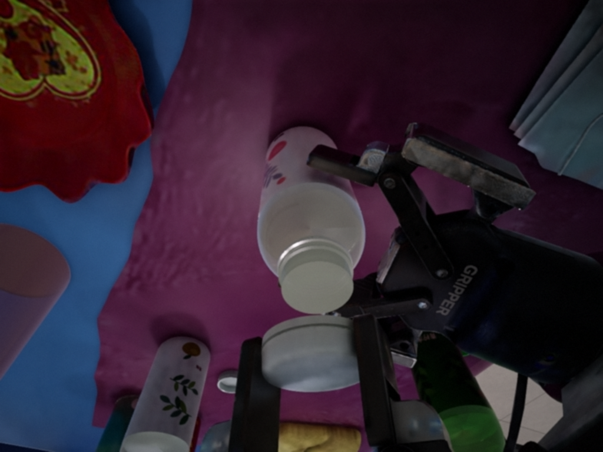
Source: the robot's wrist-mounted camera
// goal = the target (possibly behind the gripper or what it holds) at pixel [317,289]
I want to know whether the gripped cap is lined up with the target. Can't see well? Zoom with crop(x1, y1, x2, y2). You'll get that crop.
crop(110, 152, 410, 452)
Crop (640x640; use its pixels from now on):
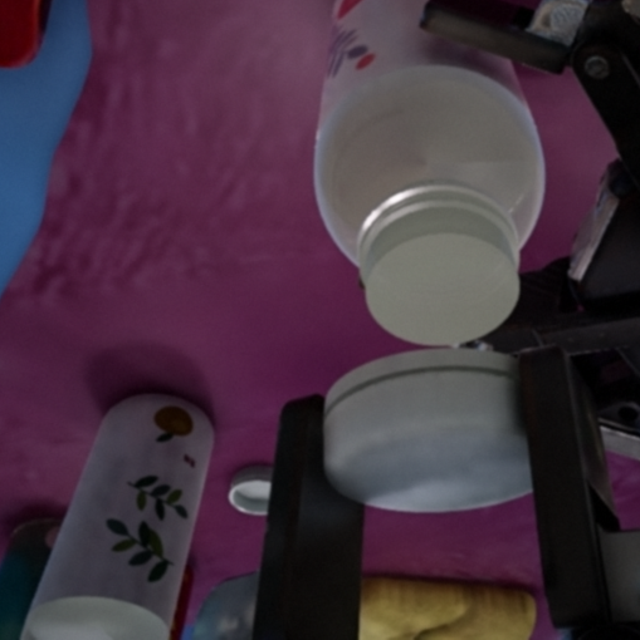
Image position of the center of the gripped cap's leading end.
[438, 403]
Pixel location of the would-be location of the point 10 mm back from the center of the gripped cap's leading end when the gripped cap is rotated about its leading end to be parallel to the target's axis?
[442, 455]
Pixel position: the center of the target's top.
[442, 293]
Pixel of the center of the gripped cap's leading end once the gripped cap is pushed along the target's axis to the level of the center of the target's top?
[427, 254]
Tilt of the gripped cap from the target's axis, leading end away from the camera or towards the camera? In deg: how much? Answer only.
towards, 12.9 degrees
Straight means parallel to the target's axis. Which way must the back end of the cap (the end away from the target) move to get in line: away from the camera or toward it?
Toward it
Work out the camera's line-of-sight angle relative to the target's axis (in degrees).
44.6 degrees
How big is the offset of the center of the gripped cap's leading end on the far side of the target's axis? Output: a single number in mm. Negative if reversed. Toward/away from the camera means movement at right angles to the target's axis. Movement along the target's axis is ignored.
-12
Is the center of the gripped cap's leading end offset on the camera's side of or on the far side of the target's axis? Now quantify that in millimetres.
camera's side, 12 mm
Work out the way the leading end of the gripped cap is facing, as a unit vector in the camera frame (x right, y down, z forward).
[-0.04, -0.73, 0.69]
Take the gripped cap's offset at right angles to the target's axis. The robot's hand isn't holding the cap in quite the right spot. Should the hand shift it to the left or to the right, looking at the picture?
It should shift it to the right.
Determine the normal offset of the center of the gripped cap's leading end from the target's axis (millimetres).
12 mm
